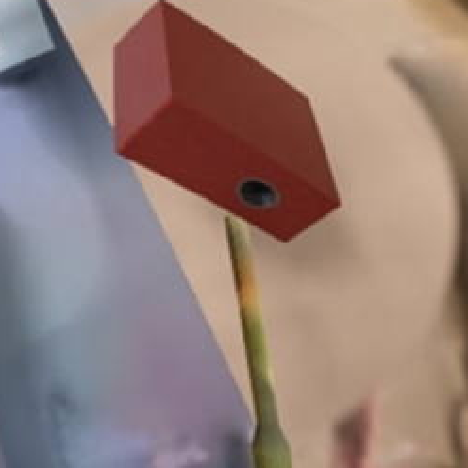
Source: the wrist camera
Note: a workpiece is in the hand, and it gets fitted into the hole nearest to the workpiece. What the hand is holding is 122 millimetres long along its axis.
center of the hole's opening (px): [257, 194]
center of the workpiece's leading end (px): [235, 219]
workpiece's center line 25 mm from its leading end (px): [251, 324]
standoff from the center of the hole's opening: 12 mm
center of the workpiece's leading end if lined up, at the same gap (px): [264, 229]
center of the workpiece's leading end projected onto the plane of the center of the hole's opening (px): [229, 184]

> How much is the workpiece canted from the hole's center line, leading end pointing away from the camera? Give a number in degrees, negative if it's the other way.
-15

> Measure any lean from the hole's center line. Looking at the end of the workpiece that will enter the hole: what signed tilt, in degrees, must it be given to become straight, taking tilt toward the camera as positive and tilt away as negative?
-15°

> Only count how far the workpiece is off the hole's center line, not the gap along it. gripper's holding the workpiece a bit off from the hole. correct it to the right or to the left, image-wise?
to the right

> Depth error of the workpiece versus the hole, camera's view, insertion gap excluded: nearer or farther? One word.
nearer
